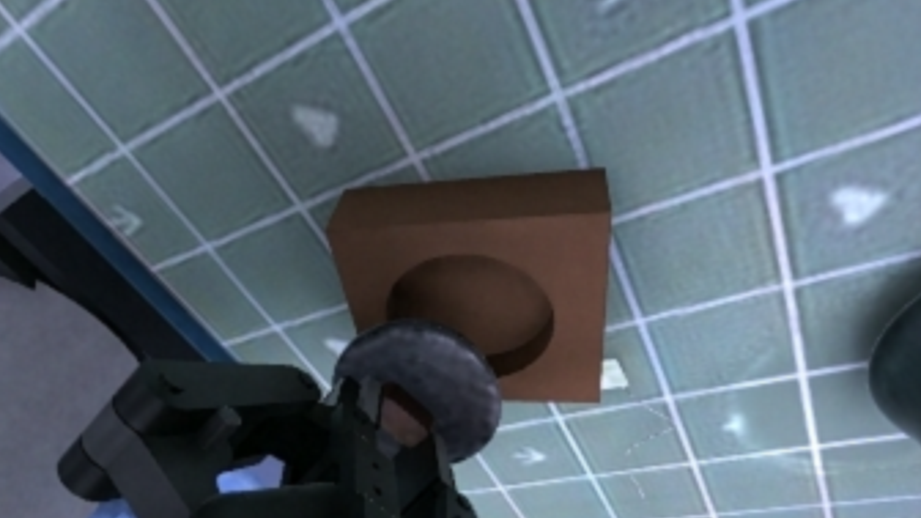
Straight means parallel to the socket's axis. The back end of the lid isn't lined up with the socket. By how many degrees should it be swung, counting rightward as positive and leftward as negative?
+5°
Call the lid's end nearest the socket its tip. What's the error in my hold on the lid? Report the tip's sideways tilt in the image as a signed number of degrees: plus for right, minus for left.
5°
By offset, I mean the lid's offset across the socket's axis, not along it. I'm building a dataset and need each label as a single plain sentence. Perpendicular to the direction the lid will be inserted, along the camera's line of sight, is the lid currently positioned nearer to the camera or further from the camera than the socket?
It is positioned further from the camera.
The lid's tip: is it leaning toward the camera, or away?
away
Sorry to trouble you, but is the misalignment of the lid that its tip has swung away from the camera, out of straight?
Yes
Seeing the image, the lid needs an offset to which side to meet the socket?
The right
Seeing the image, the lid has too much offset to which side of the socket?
The left
